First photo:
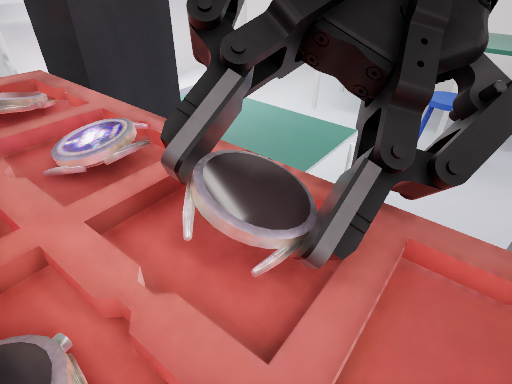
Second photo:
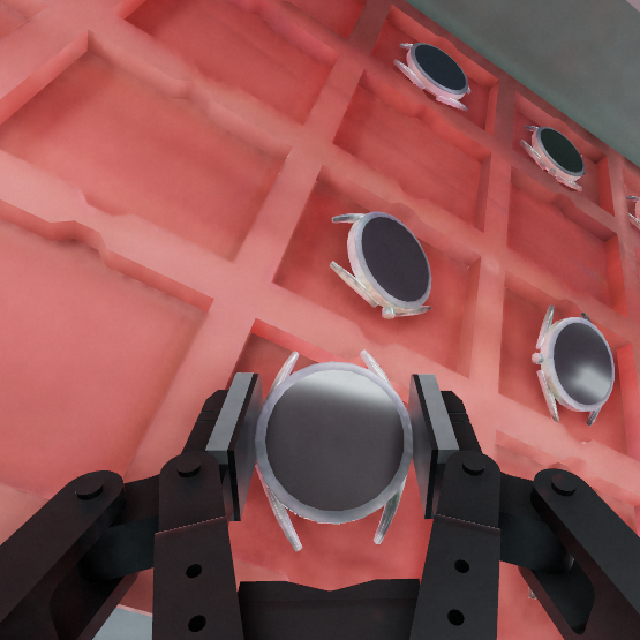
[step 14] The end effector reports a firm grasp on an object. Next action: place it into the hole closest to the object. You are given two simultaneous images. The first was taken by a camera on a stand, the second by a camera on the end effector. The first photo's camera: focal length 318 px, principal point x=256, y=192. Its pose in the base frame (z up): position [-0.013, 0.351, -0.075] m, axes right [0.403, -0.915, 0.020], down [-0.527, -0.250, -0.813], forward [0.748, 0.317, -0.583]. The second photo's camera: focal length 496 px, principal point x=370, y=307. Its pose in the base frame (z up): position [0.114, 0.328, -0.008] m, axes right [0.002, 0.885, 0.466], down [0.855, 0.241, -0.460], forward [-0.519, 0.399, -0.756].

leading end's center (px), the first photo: x=248, y=208
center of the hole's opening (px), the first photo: x=228, y=222
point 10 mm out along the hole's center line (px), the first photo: x=228, y=202
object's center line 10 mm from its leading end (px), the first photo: x=258, y=187
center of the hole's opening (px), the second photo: x=344, y=462
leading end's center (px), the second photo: x=333, y=442
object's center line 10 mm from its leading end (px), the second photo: x=336, y=436
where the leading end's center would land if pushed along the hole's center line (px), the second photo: x=317, y=452
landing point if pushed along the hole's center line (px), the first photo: x=248, y=232
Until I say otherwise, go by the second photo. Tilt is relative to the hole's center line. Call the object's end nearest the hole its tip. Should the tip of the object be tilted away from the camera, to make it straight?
No
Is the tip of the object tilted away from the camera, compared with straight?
Yes
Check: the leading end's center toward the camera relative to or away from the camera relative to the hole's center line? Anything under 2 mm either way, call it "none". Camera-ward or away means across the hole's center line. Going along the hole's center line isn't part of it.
toward
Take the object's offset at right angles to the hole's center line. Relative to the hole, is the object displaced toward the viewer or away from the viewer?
Toward the viewer
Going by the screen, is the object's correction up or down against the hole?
The correction is down on the screen.
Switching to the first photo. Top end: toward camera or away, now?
toward
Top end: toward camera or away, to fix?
away
